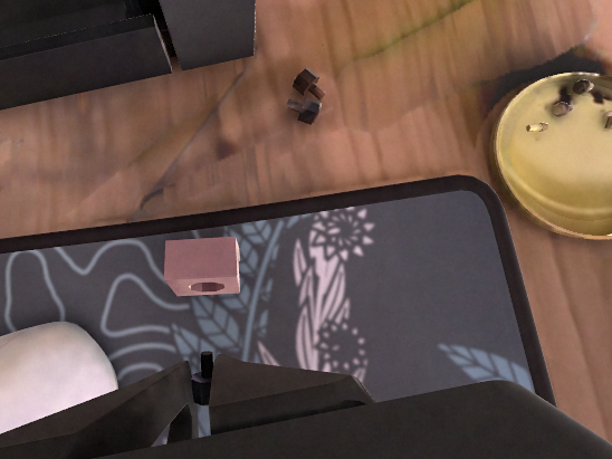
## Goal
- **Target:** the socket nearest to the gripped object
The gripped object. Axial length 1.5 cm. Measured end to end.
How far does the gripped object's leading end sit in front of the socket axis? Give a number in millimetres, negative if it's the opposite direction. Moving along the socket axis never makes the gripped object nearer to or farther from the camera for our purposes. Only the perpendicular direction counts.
-8

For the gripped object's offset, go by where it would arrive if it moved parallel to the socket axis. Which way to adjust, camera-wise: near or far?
Near.

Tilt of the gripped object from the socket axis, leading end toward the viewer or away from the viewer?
Toward

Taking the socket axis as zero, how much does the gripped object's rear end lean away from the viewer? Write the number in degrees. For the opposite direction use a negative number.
+23
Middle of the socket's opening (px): (207, 287)
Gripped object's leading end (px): (206, 352)
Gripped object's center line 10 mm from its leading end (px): (207, 386)
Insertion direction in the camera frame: [-0.03, -0.89, 0.45]
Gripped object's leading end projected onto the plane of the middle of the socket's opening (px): (205, 293)
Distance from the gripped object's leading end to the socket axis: 8 mm
